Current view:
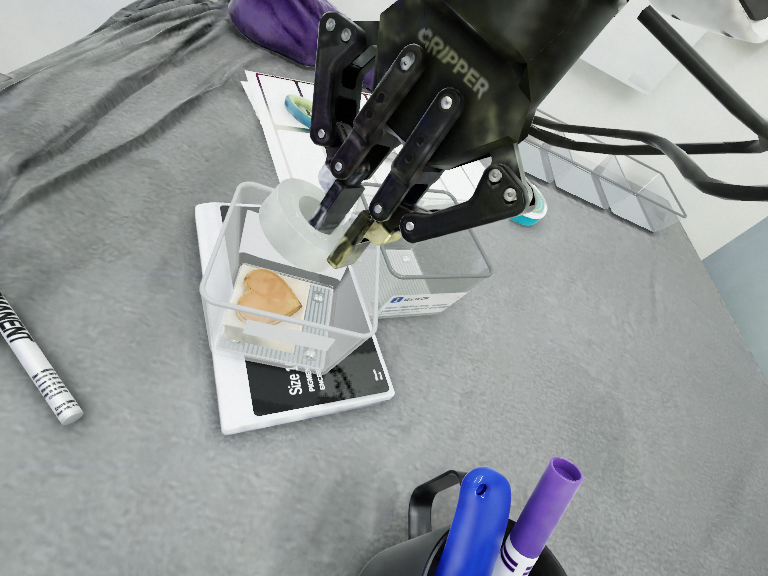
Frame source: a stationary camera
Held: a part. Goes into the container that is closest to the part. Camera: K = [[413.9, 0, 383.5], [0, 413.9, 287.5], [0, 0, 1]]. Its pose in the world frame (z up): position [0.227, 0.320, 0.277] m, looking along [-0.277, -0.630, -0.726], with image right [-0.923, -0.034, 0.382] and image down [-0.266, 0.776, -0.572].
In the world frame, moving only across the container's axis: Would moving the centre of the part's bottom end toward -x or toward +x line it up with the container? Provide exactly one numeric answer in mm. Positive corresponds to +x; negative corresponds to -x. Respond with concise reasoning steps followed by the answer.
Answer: Move to the right ≈ 6.8 mm, along [-1.00, 0.09, 0.00]
Move away from the viewer ≈ -1.9 mm, along [-0.09, -1.00, 0.00]
x: 6.8 × -1.0 + -1.9 × -0.09 = -6.6 mm
Answer: -6.6

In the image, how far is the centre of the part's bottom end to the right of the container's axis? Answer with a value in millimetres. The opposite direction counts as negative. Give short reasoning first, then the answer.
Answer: Leading end at (299, 234), container at (304, 253)
Gap along the axis ≈ 11.8 mm
Pushed straight in, it lands at (294, 247)
Its miss has a component of 11.4 px to the left
Scale that way ≈ 1.67 px/mm
Offset = 11.4 / 1.67 = 6.8 mm
Answer: -6.8

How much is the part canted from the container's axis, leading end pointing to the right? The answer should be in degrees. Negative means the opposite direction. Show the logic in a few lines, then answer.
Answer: Leading end at (299, 234)
10 mm back along its center line: (309, 224)
If it were straight, that would be at (303, 223)
The difference has a component of 6.1 px to the right
At about 1.77 px/mm, that's 6.1 / 1.77 = 3.4 mm
Its rear end leans asin(3.4 / 10) = 20° that way, so its leading end points to the left
Answer: -20

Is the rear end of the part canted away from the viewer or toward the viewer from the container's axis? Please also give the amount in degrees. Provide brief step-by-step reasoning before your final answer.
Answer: Leading end at (299, 234)
10 mm back along its center line: (309, 224)
If it were straight, that would be at (303, 223)
The difference has a component of 1.7 px away from the viewer
At about 1.19 px/mm, that's 1.7 / 1.19 = 1.4 mm
Its rear end leans asin(1.4 / 10) = 8° that way, so its leading end points toward the viewer
Answer: 8° away

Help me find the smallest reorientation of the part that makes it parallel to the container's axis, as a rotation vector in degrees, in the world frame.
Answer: [-7, 21, 0]

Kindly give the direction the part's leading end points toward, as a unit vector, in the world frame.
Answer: [0.36, 0.11, -0.93]

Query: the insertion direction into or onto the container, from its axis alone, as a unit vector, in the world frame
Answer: [0.00, 0.00, -1.00]

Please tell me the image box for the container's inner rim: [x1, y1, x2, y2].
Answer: [200, 180, 378, 336]

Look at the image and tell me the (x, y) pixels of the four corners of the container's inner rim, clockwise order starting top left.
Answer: (243, 180), (378, 223), (374, 336), (200, 295)

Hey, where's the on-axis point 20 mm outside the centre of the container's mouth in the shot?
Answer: (312, 231)

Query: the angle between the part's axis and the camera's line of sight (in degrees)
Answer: 56

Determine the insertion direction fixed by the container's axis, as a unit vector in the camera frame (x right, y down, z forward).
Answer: [-0.38, 0.57, 0.73]

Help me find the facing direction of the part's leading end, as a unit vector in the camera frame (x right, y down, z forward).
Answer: [-0.69, 0.52, 0.50]

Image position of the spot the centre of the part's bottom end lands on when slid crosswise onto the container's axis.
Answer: (309, 240)
